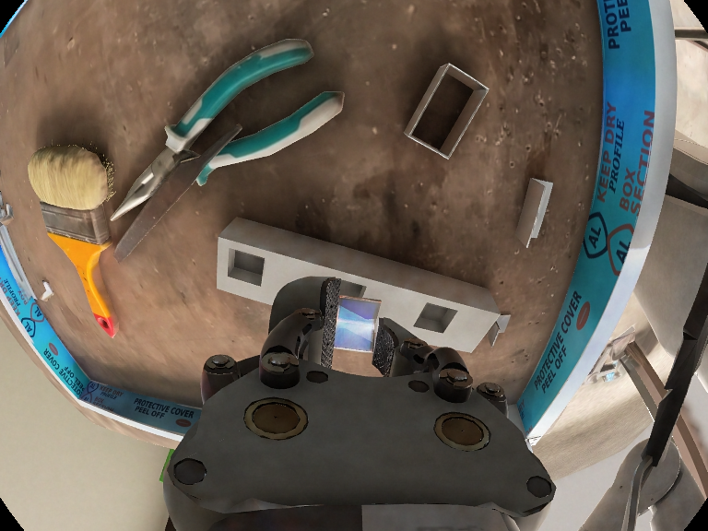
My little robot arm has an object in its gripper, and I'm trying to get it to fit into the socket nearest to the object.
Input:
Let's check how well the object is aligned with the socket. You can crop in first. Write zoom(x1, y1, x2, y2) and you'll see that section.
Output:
zoom(300, 220, 450, 370)
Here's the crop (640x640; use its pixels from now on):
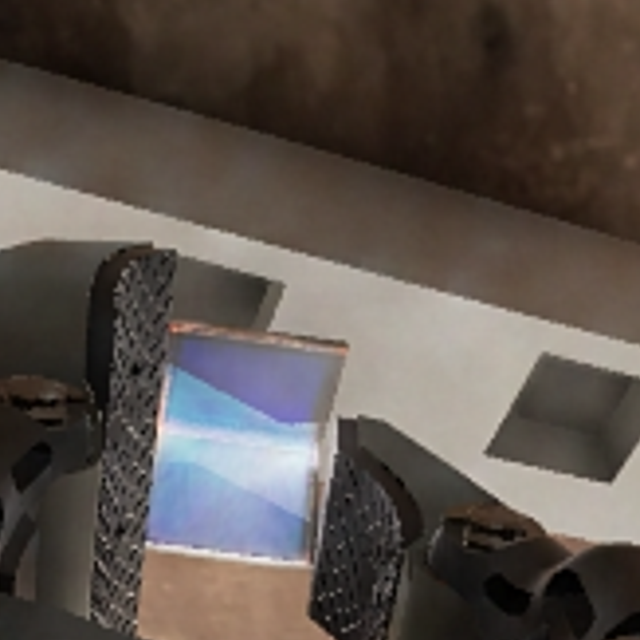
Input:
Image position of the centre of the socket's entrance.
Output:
(185, 321)
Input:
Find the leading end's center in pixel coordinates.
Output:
(247, 388)
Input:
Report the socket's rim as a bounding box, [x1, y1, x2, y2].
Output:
[90, 239, 287, 396]
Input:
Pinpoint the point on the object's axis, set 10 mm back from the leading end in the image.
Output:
(242, 448)
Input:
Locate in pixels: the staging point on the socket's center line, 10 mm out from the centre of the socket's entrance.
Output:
(180, 365)
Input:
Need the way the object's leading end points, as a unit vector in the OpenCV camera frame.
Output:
[0.06, -0.58, 0.81]
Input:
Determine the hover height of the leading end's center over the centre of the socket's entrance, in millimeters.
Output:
28.0
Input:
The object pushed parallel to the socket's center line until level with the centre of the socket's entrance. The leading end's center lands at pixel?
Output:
(254, 256)
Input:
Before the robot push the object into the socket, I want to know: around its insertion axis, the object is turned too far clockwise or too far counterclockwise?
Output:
Too far counterclockwise
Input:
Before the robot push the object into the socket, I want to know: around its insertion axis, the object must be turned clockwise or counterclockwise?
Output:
Clockwise
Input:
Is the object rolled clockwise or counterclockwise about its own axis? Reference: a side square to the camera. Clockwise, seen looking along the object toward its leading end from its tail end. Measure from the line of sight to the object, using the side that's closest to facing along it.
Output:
Clockwise
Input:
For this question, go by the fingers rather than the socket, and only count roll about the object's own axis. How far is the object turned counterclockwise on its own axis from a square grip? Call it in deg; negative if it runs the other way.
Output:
-1.7
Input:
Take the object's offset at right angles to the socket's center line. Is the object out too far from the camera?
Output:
No
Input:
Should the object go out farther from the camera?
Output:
Yes
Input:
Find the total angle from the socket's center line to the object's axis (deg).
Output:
3.9
